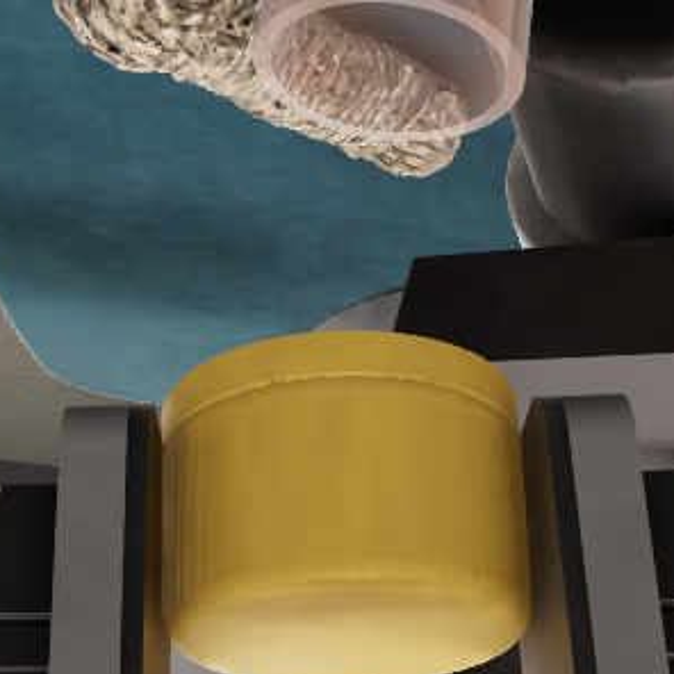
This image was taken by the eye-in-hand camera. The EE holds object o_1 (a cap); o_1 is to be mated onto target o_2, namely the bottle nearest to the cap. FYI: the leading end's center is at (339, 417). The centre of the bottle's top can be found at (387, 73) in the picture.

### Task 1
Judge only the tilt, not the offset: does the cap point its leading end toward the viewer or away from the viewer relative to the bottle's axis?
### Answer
away

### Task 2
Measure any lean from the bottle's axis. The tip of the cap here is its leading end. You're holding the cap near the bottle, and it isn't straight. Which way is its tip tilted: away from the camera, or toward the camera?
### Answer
away

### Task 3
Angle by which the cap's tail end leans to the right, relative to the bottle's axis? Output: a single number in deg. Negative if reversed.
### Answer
8

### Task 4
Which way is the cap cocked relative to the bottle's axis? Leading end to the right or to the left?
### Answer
left

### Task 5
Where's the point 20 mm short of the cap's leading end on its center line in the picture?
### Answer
(346, 638)

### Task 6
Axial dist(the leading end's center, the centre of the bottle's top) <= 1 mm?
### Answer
no

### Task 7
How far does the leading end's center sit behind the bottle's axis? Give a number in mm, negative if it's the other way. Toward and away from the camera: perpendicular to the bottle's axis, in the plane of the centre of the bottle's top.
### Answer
-0.1

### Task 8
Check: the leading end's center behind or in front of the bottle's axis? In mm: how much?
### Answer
in front, 0.1 mm

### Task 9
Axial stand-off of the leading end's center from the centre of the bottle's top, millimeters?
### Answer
33.7 mm

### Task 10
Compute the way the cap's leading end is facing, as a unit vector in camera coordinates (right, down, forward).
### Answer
[-0.01, -0.92, 0.39]

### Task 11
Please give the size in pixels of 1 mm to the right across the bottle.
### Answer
10.8
